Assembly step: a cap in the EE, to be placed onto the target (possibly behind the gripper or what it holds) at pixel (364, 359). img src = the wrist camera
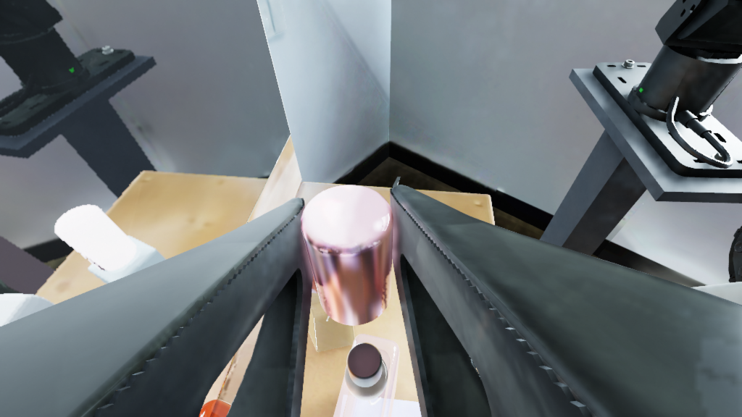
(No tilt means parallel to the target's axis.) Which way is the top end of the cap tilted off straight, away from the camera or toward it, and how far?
Away from the camera, 3.5 degrees
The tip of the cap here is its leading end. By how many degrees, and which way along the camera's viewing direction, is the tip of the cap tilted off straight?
3.5° toward the camera
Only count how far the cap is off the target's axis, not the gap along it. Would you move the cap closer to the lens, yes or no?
Yes
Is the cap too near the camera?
No
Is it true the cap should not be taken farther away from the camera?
Yes
